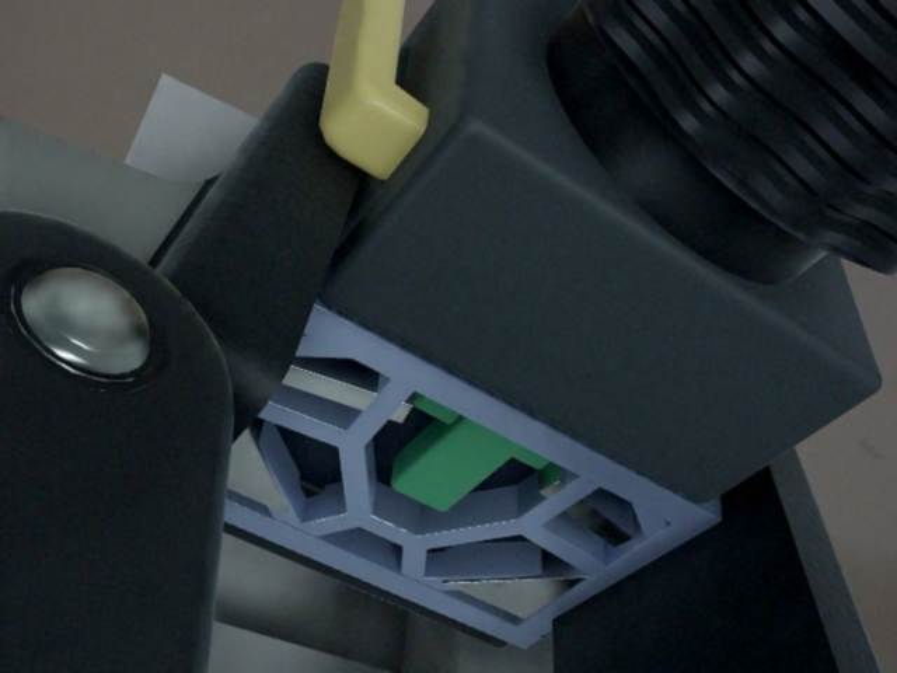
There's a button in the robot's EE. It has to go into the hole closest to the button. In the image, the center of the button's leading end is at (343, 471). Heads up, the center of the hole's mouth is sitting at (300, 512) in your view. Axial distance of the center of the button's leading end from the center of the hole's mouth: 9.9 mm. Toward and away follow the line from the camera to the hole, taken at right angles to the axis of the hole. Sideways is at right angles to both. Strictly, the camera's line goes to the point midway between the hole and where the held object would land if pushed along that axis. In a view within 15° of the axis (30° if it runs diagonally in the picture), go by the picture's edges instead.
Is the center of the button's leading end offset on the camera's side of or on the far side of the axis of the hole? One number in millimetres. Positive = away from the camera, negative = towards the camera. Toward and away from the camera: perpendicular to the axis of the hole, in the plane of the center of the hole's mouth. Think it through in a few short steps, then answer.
Leading end at (343, 471), hole at (300, 512)
Gap along the axis ≈ 9.9 mm
Pushed straight in, it lands at (298, 515)
Its miss has a component of 4.0 px towards the camera
Scale that way ≈ 9.28 px/mm
Offset = 4.0 / 9.28 = 0.4 mm
So: -0.4
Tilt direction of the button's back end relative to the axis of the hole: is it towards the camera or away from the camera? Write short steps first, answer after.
If it were straight, the button would be seen about 36° from end-on
It's seen about 44° from end-on
Its back end leans 44 - 36 = 8° away from the camera, so its leading end points towards the camera
So: away
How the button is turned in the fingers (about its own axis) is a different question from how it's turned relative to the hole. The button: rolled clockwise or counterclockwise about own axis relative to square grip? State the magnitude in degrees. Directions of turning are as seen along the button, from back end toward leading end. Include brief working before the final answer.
Across its leading end, its midline runs from (156, 384) to (504, 547)
Square in the fingers, that would run from (166, 363) to (502, 569)
So it's rolled about 8° counterclockwise
So: counterclockwise, 8 deg
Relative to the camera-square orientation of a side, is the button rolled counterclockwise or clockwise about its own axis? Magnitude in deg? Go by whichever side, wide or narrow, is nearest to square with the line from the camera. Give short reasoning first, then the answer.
Across its leading end, its midline runs from (156, 384) to (504, 547)
Square to the camera, that would run from (203, 326) to (483, 618)
So it's rolled about 28° counterclockwise
So: counterclockwise, 28 deg
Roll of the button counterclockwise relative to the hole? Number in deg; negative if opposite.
-3
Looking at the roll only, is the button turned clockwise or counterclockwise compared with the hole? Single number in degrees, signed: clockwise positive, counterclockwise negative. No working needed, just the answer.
3
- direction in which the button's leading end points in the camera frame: [-0.57, 0.57, 0.59]
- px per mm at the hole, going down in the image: 10.7
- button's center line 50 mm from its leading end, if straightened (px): (756, 73)
